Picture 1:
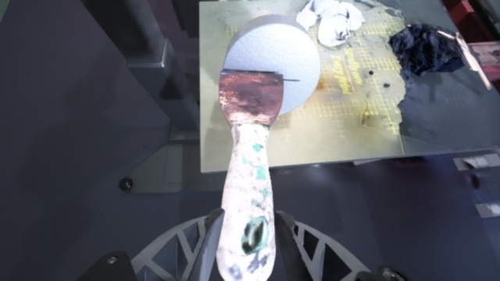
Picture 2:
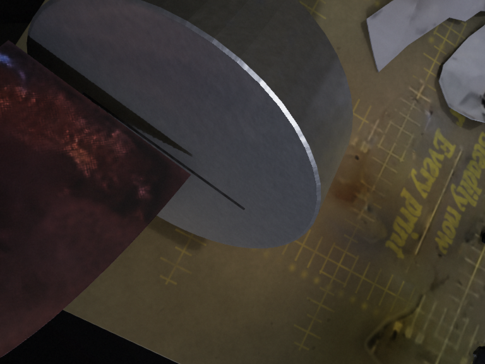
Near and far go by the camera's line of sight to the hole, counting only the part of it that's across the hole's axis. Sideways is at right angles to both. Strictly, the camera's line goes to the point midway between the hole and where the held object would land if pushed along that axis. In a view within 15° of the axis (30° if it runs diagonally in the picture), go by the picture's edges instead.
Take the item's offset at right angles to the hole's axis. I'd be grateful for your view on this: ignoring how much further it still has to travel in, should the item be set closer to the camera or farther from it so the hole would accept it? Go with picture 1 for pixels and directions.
farther

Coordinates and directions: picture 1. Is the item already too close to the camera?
Yes

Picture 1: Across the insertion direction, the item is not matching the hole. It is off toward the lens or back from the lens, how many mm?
Toward the lens, 16 mm.

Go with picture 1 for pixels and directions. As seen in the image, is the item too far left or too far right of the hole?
Too far left

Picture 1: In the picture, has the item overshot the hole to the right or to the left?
It has overshot to the left.
